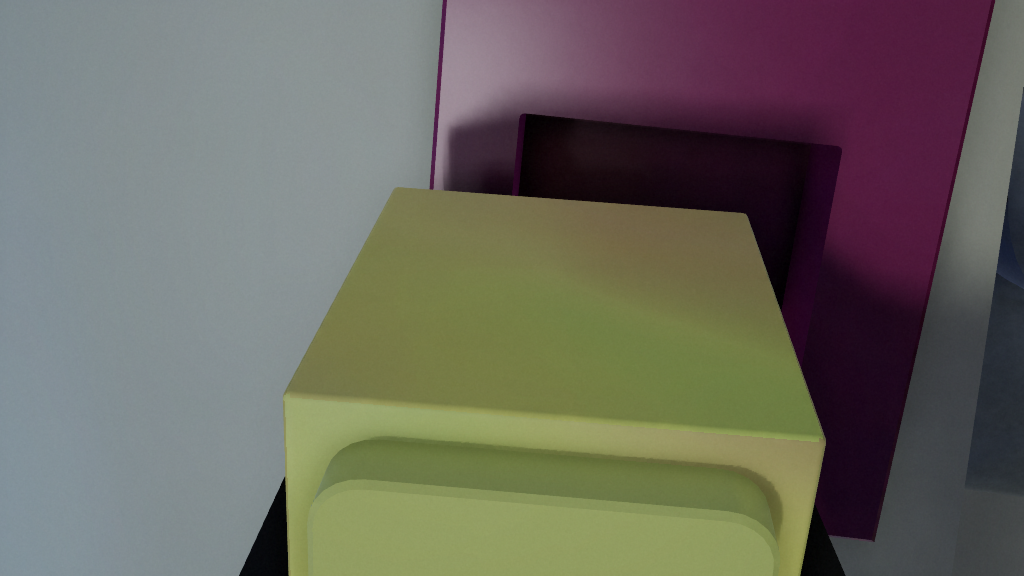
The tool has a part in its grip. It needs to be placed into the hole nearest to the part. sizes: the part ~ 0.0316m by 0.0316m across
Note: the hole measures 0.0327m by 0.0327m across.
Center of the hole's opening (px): (658, 282)
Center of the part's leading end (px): (557, 356)
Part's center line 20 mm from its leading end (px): (547, 473)
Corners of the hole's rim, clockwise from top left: (519, 112), (843, 146), (787, 439), (492, 405)
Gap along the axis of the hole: 14.8 mm
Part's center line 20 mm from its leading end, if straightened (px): (548, 451)
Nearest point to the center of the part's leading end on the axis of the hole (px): (667, 331)

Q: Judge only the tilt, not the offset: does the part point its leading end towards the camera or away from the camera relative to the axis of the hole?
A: Towards

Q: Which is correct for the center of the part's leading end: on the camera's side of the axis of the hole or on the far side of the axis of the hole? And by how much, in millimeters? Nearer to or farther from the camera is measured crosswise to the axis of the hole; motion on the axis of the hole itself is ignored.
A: 2.2 mm to the far side

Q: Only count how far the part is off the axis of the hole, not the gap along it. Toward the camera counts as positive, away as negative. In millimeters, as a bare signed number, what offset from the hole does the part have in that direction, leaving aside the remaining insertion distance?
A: -2.2

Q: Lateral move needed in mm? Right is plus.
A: 10.4 mm

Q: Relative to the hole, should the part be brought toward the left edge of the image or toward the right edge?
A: It should be brought toward the right edge.

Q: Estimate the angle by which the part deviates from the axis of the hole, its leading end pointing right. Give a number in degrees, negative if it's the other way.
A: 1

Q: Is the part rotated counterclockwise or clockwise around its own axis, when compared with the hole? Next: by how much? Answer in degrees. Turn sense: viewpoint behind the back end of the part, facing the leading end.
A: 2° counterclockwise

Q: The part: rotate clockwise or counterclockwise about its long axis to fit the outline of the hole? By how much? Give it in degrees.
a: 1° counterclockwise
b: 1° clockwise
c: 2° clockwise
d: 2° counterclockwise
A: c

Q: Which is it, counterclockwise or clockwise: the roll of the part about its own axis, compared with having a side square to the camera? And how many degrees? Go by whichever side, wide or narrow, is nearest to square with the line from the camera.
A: 0°

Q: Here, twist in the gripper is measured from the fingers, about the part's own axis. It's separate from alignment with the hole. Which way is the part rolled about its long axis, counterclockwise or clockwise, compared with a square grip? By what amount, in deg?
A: 8° clockwise
